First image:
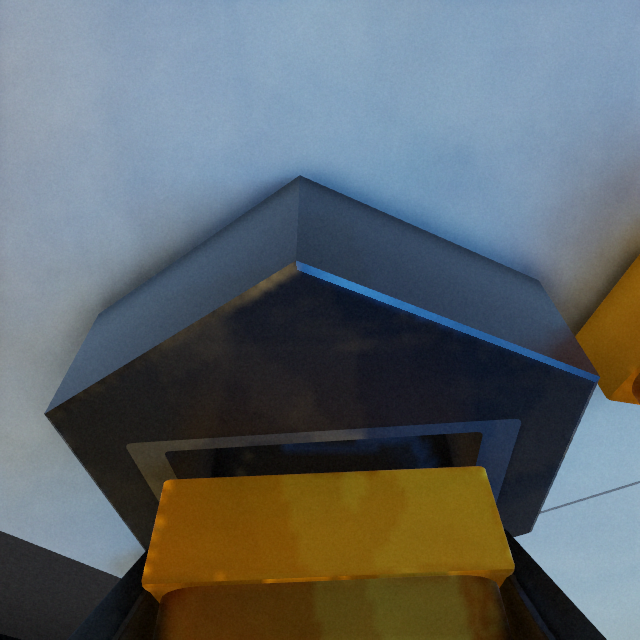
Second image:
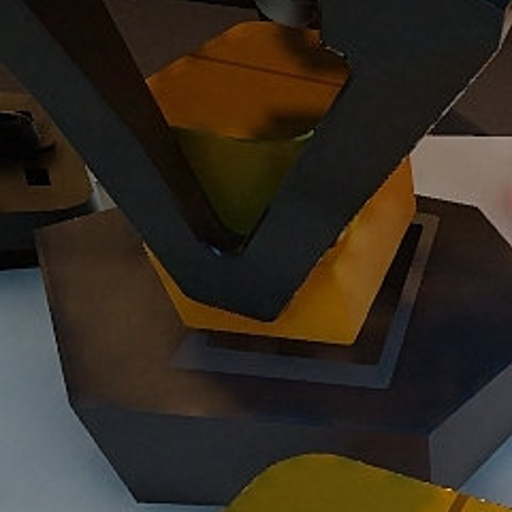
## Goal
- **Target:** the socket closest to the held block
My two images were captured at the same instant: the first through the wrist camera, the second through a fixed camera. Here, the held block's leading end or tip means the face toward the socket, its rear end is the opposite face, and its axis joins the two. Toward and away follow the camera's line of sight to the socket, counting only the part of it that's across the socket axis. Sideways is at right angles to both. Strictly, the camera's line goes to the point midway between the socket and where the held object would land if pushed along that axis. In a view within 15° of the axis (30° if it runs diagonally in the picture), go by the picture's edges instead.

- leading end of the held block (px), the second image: (320, 257)
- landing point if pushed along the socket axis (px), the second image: (323, 272)
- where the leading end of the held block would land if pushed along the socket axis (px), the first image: (325, 490)
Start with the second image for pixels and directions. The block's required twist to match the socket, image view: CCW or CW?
CCW
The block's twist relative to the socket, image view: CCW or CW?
CW
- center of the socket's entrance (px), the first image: (327, 484)
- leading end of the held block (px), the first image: (326, 507)
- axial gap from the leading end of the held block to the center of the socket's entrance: 4.1 mm
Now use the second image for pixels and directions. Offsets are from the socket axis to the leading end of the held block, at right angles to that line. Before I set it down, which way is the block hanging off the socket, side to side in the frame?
Left
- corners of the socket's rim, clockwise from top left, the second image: (298, 201), (424, 225), (377, 366), (202, 346)
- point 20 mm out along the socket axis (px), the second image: (319, 196)
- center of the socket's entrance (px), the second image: (333, 274)
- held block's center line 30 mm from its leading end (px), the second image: (285, 124)
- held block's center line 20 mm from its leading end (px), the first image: (330, 613)
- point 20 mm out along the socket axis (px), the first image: (329, 582)
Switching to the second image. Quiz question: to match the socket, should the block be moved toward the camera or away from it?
Toward it
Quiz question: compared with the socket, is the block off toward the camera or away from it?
Away from it
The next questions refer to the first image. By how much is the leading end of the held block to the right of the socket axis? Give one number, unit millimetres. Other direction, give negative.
-0.3
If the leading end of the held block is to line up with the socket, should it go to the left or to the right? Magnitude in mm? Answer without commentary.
right, 0.3 mm
